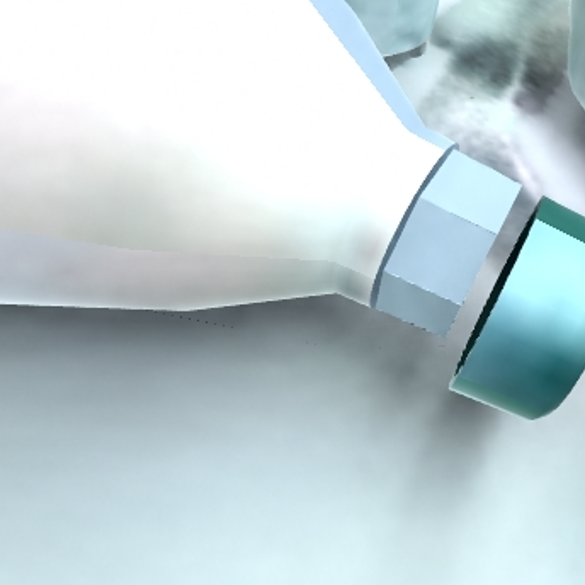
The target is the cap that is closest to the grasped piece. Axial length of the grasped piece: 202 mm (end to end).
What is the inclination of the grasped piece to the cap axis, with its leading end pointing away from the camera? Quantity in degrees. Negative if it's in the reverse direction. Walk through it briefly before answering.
If it were straight, the grasped piece would be seen about 90° from end-on
It's seen about 90° from end-on
Its rear end leans 90 - 90 = 0°
Answer: 0
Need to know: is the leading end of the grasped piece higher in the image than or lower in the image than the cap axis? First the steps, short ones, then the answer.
Leading end at [485, 257], cap at [496, 288]
Gap along the axis ≈ 3.8 mm
Pushed straight in, it lands at [506, 267]
Its miss has a component of 23.5 px up in the image
Scale that way ≈ 6.08 px/mm
Offset = 23.5 / 6.08 = 3.9 mm
Answer: Higher
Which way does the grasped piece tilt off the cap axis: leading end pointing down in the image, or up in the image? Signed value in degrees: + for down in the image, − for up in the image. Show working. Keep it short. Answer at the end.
Leading end at [485, 257]
50 mm back along its center line: [161, 102]
If it were straight, that would be at [161, 103]
The difference has a component of 1.1 px up in the image
At about 7.07 px/mm, that's 1.1 / 7.07 = 0.2 mm
Its rear end leans asin(0.2 / 50) = 0° that way
Answer: 0
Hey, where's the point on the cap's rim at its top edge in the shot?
[537, 206]
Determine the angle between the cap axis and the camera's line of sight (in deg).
88
